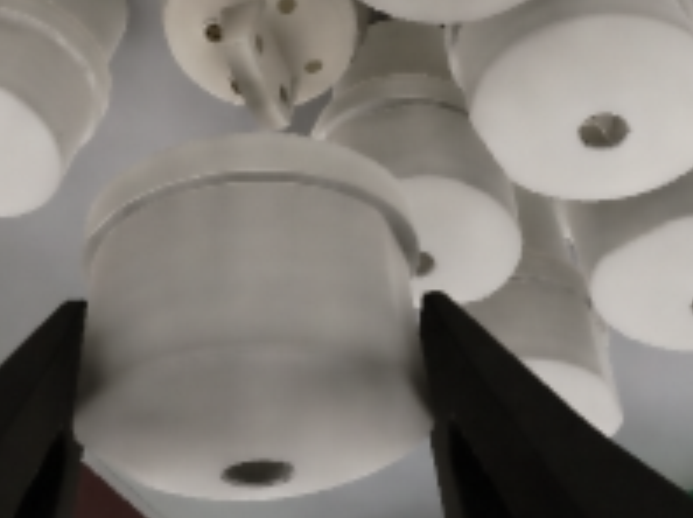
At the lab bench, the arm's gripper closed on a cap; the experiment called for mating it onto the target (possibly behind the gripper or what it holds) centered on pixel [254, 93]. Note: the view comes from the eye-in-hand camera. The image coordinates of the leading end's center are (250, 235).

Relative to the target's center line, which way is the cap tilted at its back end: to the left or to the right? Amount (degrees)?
Right, 11°
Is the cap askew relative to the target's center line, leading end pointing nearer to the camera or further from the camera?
Nearer
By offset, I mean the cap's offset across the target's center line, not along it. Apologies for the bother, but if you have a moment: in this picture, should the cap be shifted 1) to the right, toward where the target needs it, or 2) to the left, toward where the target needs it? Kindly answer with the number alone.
2
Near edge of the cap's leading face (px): (276, 131)
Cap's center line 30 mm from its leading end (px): (259, 462)
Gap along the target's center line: 0.0330 m
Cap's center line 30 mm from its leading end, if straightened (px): (213, 447)
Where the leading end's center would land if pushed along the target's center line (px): (275, 94)
